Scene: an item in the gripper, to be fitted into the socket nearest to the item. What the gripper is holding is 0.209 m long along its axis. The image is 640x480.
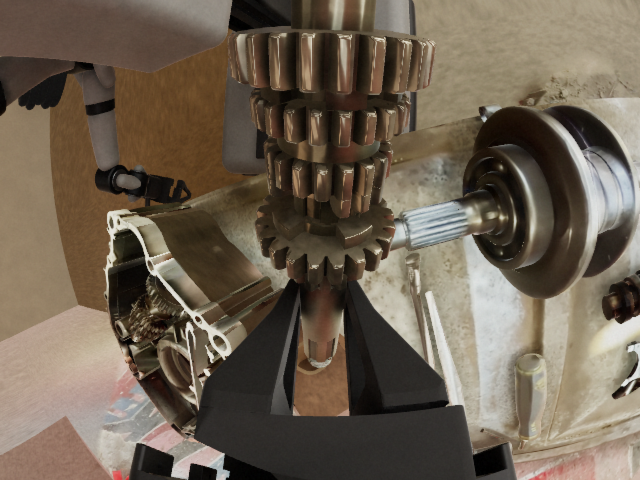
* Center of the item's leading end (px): [319, 357]
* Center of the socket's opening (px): [310, 356]
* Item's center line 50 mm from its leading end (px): [321, 322]
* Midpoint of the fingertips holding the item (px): [322, 279]
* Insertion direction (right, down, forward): [-0.01, 0.70, 0.71]
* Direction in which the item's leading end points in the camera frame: [-0.02, 0.71, 0.70]
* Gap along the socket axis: 9.7 mm
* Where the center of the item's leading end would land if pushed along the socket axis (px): [319, 361]
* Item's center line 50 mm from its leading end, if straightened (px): [320, 323]
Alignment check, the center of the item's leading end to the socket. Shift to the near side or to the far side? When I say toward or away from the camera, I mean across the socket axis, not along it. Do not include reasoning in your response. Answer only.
Far side
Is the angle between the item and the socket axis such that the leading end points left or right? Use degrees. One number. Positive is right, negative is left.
0
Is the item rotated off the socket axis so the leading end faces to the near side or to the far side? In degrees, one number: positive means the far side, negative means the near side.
-1
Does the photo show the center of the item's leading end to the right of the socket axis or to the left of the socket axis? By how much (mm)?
Right, 6.7 mm
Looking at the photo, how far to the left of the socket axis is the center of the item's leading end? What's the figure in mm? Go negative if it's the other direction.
-6.7
